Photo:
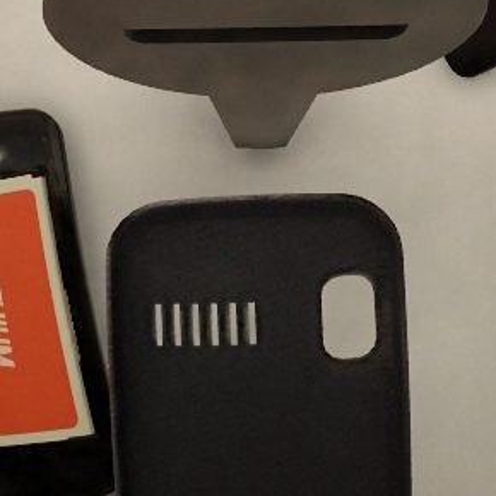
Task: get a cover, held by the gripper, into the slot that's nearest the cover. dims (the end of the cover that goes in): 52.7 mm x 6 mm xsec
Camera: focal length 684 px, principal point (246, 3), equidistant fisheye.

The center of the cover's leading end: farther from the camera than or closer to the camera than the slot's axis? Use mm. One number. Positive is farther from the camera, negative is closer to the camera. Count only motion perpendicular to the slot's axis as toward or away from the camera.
2.2

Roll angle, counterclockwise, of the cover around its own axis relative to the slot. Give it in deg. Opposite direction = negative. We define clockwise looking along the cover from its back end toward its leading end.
1

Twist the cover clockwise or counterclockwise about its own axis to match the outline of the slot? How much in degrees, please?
1° clockwise

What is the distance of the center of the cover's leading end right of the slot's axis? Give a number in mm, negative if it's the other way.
-3.3

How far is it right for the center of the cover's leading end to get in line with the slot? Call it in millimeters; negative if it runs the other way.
3.3
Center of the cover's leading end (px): (251, 195)
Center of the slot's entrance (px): (266, 34)
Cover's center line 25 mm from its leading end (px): (257, 332)
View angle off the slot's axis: 68°
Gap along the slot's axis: 30.4 mm
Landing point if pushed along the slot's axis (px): (249, 39)
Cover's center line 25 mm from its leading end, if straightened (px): (254, 333)
